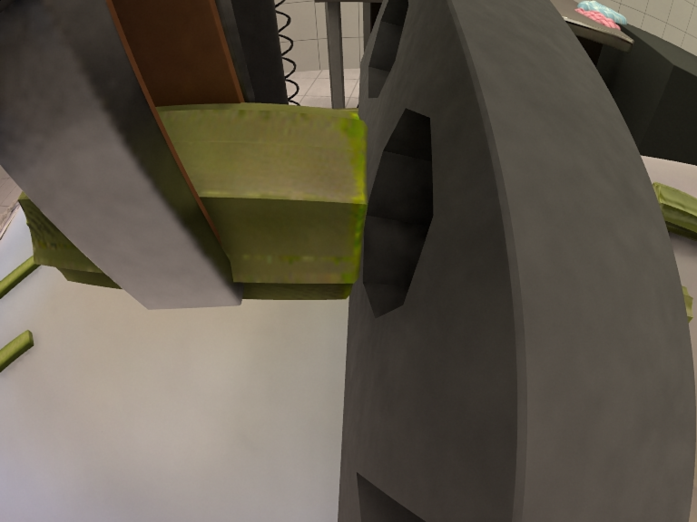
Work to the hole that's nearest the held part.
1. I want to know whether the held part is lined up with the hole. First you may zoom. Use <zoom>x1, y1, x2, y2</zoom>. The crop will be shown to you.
<zoom>120, 40, 490, 410</zoom>
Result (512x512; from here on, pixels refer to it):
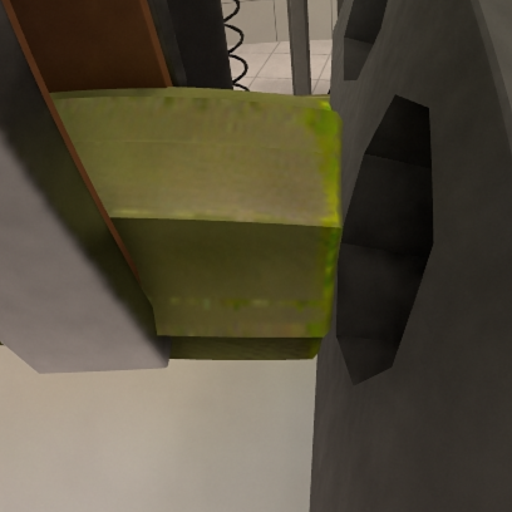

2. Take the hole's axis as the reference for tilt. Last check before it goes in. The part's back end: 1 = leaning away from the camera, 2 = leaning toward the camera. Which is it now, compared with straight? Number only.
1

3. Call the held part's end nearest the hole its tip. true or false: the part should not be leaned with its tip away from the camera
false

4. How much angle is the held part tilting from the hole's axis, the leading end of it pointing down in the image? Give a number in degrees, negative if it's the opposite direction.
-6
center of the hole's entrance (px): [374, 236]
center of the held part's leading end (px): [326, 227]
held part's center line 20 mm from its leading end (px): [194, 221]
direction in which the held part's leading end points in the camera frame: [0.99, 0.05, 0.10]
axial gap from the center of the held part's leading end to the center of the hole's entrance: 7.7 mm
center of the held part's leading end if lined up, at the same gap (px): [325, 228]
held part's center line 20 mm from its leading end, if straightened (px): [194, 207]
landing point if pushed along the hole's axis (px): [374, 236]
